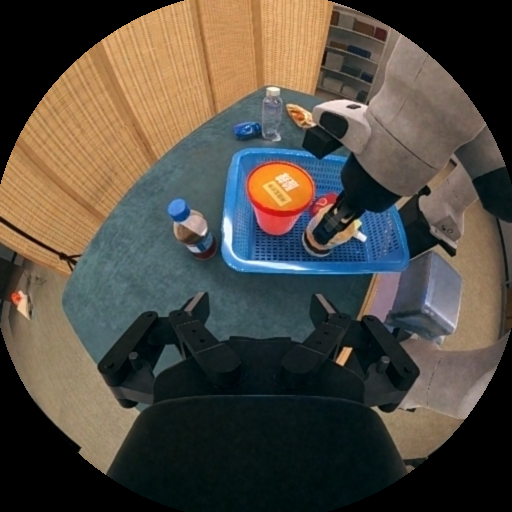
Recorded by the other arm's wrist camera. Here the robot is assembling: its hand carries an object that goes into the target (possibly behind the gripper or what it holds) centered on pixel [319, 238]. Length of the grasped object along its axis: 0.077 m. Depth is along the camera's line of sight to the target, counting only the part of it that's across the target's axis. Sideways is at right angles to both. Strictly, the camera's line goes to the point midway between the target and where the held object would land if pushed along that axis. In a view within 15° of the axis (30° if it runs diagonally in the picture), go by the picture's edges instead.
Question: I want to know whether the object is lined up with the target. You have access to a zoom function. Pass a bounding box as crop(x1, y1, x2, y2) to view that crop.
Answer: crop(270, 180, 370, 280)
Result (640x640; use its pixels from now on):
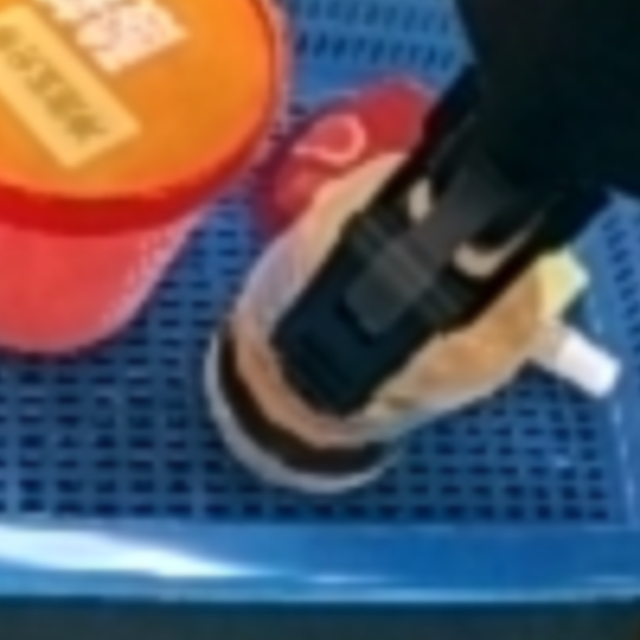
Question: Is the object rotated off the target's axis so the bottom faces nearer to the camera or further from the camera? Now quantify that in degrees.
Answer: Further, 2°
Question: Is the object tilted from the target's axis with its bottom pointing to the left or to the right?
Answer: Left
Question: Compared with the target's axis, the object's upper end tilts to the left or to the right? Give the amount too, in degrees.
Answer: Right, 11°
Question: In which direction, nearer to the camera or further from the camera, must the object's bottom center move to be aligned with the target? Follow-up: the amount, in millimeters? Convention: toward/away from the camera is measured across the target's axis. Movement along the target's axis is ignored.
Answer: Hard to tell from this view: somewhere between 8.0 mm nearer and 2.0 mm further. I'd look again from closer, or from another side.
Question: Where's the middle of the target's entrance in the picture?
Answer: (319, 374)
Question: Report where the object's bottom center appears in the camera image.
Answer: (326, 346)
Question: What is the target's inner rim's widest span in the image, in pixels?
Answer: 203 px
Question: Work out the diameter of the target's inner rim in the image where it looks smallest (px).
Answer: 173 px
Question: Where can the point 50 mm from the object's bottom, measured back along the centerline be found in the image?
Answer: (406, 291)
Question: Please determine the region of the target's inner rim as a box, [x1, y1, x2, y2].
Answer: [221, 284, 414, 470]
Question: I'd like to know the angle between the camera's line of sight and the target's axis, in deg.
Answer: 31°
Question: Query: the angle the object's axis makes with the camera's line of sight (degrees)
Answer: 32°
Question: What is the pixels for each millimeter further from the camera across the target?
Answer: 2.7
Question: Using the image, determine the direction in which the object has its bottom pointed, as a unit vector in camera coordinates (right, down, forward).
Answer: [-0.11, 0.18, 0.98]
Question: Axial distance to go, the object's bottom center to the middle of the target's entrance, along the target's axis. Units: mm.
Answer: Can't tell exactly from this far: about 5 to 43 mm. A closer look would help.
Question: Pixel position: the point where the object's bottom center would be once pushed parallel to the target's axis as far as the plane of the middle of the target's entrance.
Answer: (313, 365)
